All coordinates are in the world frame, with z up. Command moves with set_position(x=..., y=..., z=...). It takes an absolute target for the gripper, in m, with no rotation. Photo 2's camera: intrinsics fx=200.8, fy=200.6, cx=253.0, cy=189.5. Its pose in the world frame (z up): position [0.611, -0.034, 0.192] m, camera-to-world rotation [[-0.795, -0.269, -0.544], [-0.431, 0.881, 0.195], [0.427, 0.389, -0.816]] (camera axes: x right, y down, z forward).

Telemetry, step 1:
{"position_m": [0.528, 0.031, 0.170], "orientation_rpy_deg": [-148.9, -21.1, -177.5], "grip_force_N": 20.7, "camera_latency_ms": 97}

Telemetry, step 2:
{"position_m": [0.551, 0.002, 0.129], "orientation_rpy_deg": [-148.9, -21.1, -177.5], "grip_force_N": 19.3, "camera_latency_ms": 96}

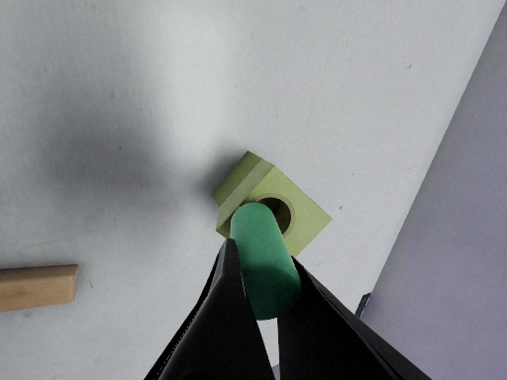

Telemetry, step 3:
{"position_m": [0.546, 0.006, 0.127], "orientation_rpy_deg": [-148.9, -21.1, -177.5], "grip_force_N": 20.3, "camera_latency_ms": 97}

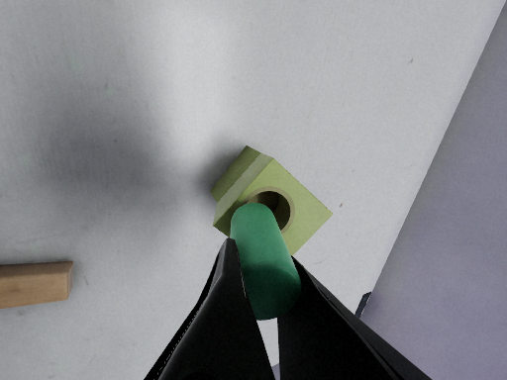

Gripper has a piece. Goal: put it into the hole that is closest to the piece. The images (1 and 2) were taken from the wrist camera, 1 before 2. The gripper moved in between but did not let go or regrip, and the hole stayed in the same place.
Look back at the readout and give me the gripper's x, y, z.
[0.546, 0.006, 0.127]

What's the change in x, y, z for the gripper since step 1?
[0.018, -0.025, -0.043]

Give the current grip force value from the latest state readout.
20.3 N

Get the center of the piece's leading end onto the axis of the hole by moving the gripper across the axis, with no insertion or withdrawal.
set_position(x=0.539, y=-0.003, z=0.130)
